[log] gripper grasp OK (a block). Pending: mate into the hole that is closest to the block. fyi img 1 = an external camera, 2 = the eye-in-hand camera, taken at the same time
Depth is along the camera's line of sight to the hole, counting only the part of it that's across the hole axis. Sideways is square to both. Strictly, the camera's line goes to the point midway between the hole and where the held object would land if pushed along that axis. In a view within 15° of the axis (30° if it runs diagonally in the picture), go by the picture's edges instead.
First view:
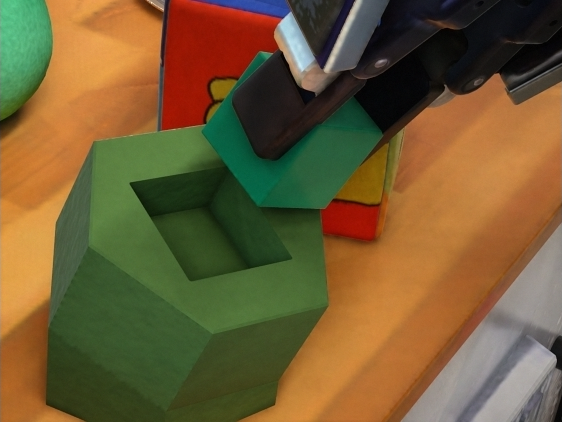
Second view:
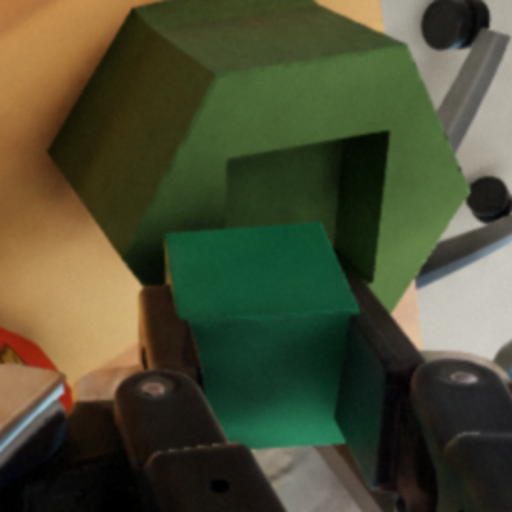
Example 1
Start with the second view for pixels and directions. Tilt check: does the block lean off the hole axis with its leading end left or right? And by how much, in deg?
Right, 14.0°

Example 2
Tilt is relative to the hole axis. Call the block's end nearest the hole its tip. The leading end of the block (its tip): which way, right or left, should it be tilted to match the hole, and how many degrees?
Left, 14.0°

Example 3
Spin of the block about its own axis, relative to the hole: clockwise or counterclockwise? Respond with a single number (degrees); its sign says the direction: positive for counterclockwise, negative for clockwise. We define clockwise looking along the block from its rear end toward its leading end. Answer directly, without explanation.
+1.1

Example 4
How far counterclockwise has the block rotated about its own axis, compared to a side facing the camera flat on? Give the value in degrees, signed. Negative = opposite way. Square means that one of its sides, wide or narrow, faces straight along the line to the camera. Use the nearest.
-13.0

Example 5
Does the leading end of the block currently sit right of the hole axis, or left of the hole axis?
Left

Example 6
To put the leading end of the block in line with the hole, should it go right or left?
Right
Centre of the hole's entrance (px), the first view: (211, 221)
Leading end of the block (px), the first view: (263, 171)
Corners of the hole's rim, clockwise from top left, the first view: (128, 182), (231, 165), (293, 259), (189, 281)
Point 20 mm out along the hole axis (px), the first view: (239, 171)
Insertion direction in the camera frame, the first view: [-0.39, 0.65, 0.65]
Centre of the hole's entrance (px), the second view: (304, 224)
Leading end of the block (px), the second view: (241, 291)
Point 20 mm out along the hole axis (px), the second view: (355, 269)
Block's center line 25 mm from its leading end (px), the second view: (262, 371)
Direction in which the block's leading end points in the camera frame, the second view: [-0.02, -0.58, 0.82]
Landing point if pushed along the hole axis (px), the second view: (223, 271)
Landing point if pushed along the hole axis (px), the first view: (250, 192)
